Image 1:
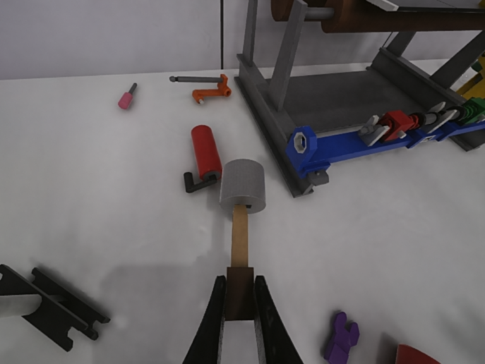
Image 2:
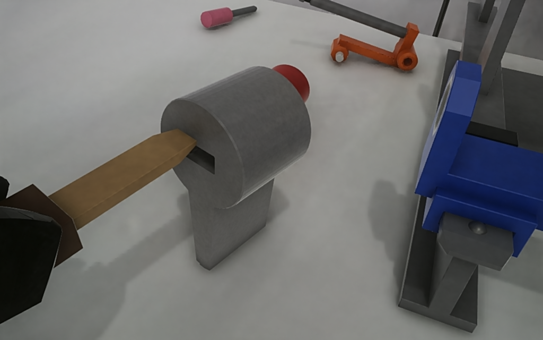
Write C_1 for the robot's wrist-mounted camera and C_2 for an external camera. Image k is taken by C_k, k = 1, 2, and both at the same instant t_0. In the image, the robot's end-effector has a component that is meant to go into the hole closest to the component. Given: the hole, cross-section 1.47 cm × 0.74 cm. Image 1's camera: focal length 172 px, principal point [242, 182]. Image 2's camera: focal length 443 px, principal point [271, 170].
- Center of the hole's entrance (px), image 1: [242, 206]
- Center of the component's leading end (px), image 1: [240, 204]
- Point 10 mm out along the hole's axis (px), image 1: [242, 217]
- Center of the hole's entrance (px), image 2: [199, 156]
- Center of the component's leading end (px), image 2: [187, 136]
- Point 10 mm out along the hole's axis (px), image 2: [175, 169]
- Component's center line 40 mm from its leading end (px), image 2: [76, 204]
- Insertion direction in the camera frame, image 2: [0.64, -0.43, 0.64]
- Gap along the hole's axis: 2.2 mm
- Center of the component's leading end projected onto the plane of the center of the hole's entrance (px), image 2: [192, 133]
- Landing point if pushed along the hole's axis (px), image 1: [240, 202]
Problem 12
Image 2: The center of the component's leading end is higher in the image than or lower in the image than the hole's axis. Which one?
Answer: Higher
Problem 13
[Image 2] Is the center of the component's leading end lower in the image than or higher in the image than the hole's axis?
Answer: Higher
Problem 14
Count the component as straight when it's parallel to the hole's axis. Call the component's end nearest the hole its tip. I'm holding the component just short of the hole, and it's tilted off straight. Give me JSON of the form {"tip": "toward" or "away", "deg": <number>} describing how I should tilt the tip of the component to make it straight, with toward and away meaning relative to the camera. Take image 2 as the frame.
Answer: {"tip": "away", "deg": 3}
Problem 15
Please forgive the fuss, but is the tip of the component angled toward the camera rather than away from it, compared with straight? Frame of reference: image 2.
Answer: Yes
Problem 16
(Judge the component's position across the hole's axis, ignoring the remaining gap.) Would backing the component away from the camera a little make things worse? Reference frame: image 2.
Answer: No
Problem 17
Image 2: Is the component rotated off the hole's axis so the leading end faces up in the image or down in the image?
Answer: Up
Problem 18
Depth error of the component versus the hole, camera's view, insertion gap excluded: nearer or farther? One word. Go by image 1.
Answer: nearer
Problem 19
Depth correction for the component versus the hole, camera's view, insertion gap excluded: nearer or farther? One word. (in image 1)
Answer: farther
